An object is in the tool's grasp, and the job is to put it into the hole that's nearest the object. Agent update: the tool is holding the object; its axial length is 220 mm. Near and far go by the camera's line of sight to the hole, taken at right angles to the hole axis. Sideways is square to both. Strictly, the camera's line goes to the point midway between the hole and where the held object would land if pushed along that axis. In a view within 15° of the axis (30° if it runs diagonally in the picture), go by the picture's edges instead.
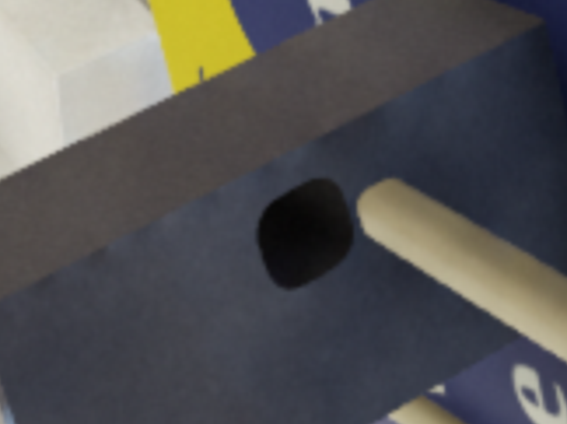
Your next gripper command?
Swing the object's back end 6° further from the camera, pivoting on its leading end. Move the object 6 mm toward the bottom of the picture. Then push it straight in.
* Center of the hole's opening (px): [305, 233]
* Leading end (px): [383, 207]
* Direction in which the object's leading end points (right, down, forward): [-0.43, -0.19, 0.88]
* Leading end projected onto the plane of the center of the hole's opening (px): [336, 180]
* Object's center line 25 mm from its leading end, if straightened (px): [552, 302]
